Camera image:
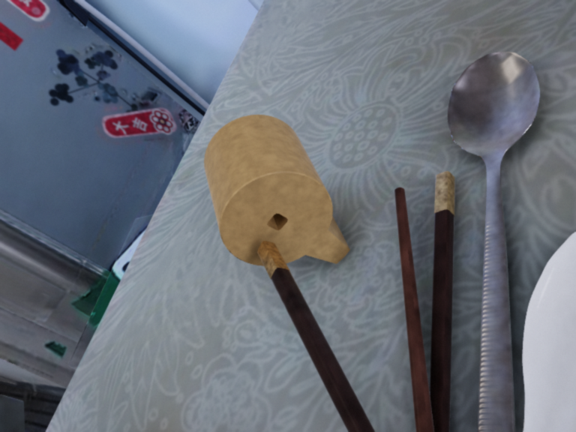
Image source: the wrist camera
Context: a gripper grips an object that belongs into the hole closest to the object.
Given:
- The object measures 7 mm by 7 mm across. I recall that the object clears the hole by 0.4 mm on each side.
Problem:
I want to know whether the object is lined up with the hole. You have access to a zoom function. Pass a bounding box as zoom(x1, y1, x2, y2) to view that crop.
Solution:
zoom(210, 170, 310, 270)
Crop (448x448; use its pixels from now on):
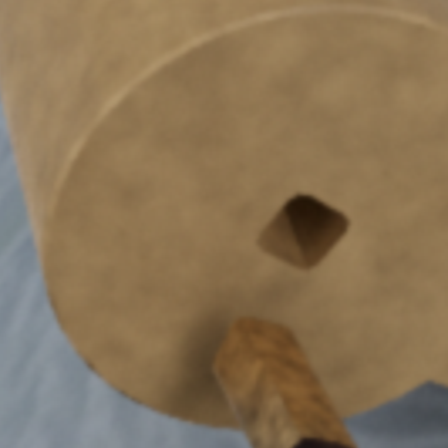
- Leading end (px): (250, 345)
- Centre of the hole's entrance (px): (303, 232)
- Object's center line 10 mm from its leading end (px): (279, 400)
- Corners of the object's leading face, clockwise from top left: (234, 308), (295, 324), (266, 381), (205, 366)
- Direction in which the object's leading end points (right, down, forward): [-0.31, -0.49, 0.82]
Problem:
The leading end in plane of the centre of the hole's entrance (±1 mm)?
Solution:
No
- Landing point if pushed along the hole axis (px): (237, 305)
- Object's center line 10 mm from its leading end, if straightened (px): (271, 408)
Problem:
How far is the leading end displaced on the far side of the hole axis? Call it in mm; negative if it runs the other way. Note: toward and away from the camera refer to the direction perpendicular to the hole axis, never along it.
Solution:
6.0
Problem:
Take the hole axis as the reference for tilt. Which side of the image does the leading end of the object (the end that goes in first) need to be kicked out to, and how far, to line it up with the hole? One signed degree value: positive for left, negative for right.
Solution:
-5°
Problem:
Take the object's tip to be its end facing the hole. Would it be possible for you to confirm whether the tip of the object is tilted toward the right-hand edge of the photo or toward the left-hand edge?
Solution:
It is tilted toward the left-hand edge.
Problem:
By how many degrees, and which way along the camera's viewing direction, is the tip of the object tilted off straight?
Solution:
4° away from the camera
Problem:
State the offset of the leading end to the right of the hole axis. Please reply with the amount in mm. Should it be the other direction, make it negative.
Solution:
-8.8
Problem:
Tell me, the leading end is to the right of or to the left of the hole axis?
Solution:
Left
